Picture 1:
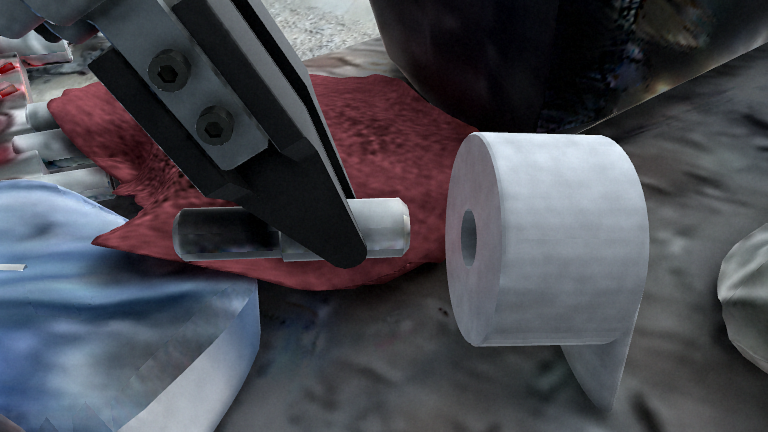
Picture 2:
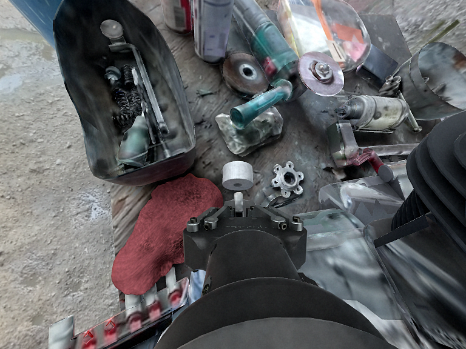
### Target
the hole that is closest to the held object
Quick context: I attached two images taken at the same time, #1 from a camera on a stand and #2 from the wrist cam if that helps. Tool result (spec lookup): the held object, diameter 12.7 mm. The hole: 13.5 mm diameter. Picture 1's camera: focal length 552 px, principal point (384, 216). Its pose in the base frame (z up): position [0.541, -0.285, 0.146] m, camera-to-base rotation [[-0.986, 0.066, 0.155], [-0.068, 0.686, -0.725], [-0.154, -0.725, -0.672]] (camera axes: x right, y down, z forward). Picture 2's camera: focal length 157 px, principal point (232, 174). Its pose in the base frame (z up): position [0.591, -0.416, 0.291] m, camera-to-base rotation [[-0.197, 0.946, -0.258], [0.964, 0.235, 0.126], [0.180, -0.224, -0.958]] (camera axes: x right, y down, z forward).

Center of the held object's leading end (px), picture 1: (406, 227)
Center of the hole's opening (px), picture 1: (468, 238)
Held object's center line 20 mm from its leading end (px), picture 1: (315, 230)
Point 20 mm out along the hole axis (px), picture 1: (380, 238)
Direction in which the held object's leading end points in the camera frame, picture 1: [0.99, -0.03, 0.10]
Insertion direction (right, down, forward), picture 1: [0.99, 0.01, 0.11]
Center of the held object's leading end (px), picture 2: (238, 193)
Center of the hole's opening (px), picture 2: (237, 185)
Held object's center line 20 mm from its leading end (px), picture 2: (238, 206)
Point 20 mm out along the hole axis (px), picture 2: (237, 197)
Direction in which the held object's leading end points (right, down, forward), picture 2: [-0.01, -0.91, 0.42]
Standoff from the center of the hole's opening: 14 mm
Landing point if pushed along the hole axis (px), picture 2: (238, 184)
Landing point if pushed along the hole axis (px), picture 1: (471, 227)
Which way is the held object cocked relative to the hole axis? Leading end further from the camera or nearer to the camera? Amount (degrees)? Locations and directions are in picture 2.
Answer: 2.3° nearer
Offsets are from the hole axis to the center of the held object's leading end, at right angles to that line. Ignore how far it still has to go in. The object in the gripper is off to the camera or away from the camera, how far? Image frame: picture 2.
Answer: To the camera, 3 mm.
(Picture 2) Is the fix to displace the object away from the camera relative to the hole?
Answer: Yes
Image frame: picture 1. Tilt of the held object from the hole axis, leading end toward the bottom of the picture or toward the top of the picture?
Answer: Up
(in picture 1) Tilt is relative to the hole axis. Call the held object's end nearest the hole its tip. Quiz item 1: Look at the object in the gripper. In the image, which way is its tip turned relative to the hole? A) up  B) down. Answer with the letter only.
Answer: A
